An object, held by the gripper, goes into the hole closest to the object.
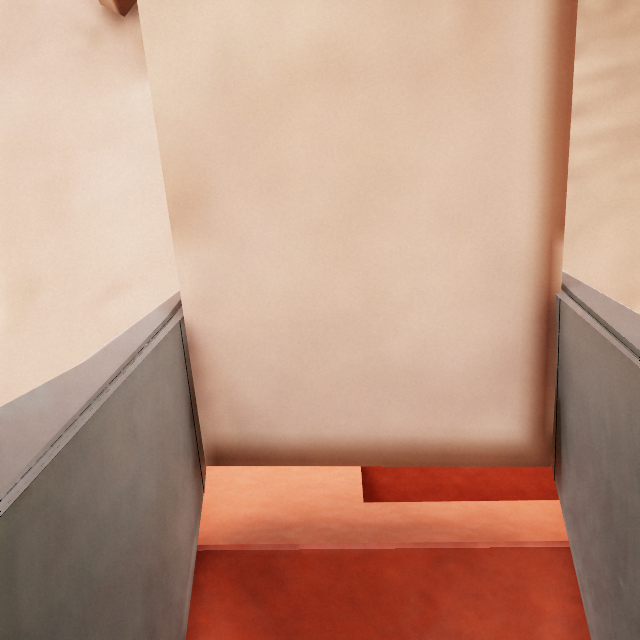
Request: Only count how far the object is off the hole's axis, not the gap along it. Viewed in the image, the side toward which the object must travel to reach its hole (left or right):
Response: Right

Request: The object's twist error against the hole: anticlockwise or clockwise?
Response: The twist error is clockwise.

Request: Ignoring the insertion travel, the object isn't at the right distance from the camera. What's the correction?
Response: Move it farther from the camera.
